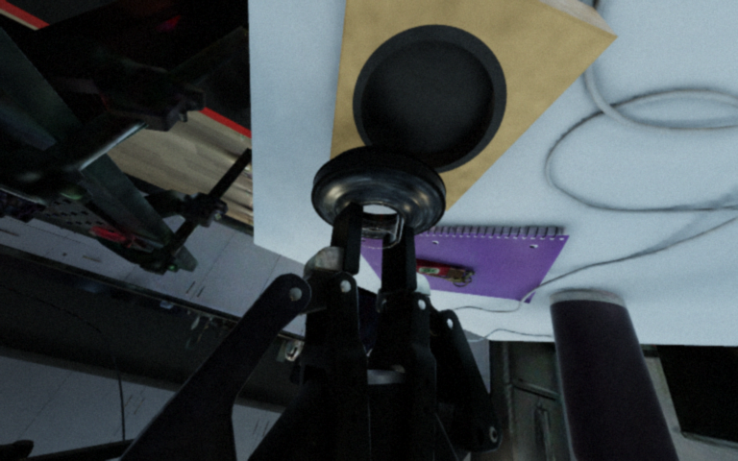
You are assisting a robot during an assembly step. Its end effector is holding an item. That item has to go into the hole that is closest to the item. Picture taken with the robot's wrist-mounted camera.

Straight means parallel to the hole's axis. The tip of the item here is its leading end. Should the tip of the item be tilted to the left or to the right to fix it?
The tip should be tilted to the right.
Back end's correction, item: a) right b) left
b
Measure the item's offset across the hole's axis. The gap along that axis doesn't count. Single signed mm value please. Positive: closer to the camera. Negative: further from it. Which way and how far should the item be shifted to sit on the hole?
24.5
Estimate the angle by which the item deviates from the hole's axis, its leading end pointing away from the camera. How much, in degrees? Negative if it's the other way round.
-4
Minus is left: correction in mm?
13.9 mm
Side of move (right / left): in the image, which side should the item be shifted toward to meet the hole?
Right
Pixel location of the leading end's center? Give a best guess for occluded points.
(378, 190)
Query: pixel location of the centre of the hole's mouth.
(421, 119)
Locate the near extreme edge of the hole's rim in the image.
(447, 41)
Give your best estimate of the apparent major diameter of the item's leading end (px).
115
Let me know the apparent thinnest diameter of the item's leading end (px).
73
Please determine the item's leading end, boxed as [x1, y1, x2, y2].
[322, 145, 437, 218]
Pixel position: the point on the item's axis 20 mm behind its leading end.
(376, 218)
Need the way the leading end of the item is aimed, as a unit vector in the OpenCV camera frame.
[0.09, -0.88, 0.46]
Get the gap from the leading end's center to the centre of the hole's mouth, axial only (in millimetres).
42.7
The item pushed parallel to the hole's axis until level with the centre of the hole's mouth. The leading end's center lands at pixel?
(392, 146)
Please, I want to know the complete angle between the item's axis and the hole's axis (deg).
10
